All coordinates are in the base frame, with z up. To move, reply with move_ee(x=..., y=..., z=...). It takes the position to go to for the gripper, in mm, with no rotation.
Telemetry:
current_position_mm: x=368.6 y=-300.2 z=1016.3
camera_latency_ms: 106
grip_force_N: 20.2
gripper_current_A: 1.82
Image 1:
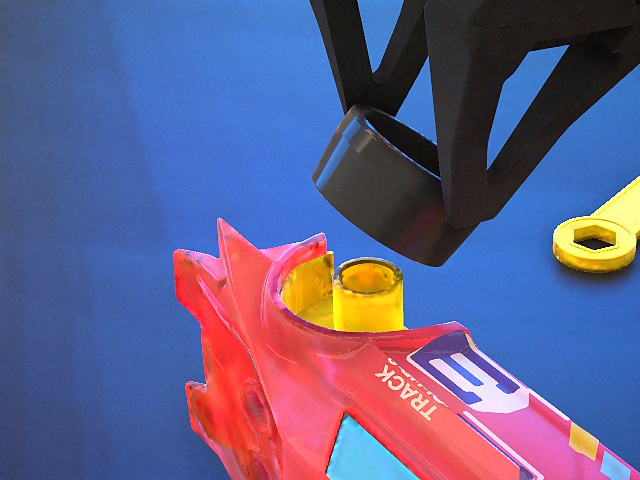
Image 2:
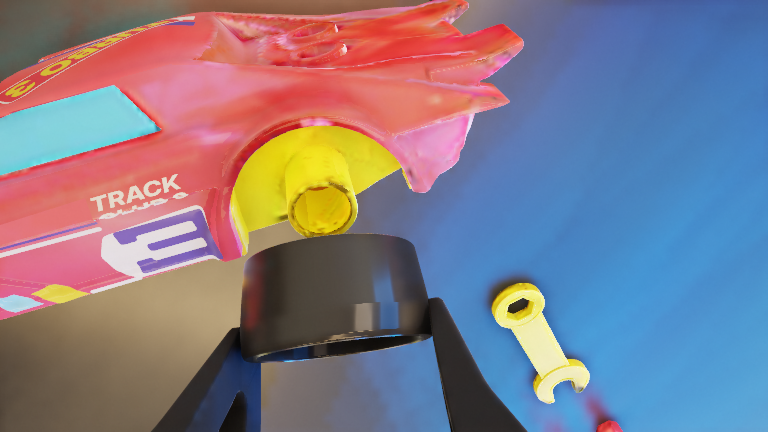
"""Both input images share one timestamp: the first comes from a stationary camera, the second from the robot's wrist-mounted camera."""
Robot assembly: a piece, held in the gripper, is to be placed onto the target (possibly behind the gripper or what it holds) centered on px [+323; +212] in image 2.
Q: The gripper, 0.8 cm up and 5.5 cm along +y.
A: move_ee(x=368.6, y=-245.2, z=1024.3)
